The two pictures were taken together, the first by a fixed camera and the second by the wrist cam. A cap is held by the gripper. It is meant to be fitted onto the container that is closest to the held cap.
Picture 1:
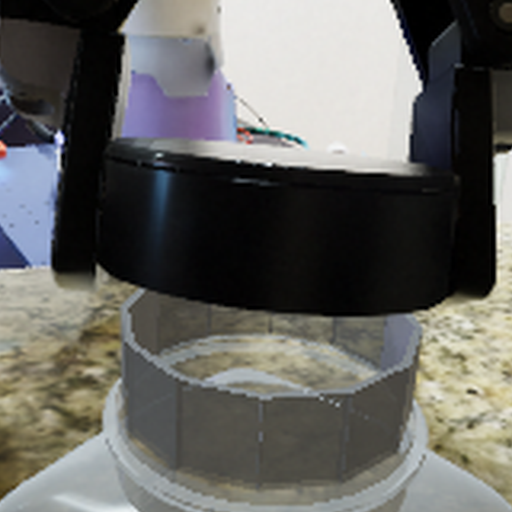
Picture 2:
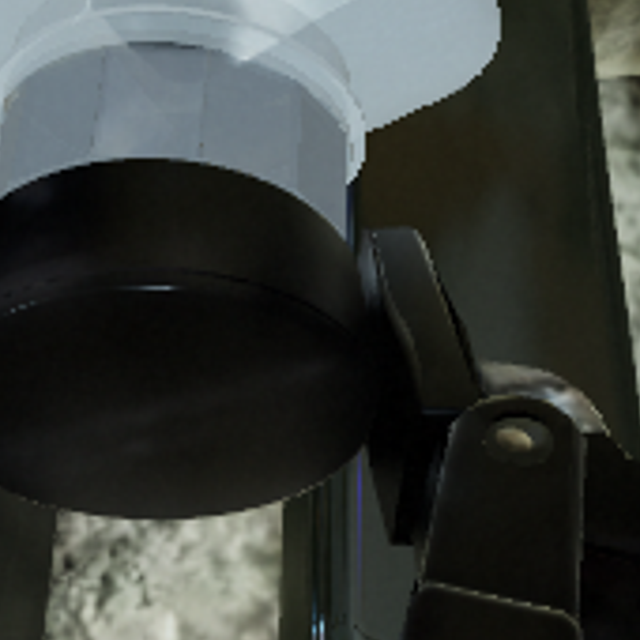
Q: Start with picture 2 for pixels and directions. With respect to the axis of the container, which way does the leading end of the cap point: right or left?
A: left
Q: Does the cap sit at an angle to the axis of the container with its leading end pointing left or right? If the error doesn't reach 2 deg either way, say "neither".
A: left
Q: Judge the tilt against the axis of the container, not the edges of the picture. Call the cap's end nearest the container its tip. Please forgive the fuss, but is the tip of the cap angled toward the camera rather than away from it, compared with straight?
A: No
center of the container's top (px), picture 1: (270, 316)
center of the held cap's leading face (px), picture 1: (270, 274)
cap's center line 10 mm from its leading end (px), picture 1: (277, 212)
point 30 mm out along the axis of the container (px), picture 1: (282, 138)
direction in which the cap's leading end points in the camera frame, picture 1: [-0.09, 0.98, 0.18]
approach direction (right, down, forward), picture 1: [-0.05, 0.91, 0.41]
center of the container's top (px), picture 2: (165, 252)
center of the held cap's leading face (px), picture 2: (157, 303)
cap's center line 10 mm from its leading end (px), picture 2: (156, 366)
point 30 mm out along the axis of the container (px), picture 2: (146, 467)
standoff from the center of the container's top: 0.77 cm
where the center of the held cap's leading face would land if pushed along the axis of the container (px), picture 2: (162, 252)
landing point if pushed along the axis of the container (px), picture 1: (267, 316)
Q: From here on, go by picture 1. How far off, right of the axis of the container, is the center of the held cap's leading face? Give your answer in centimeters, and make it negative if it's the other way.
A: -0.04
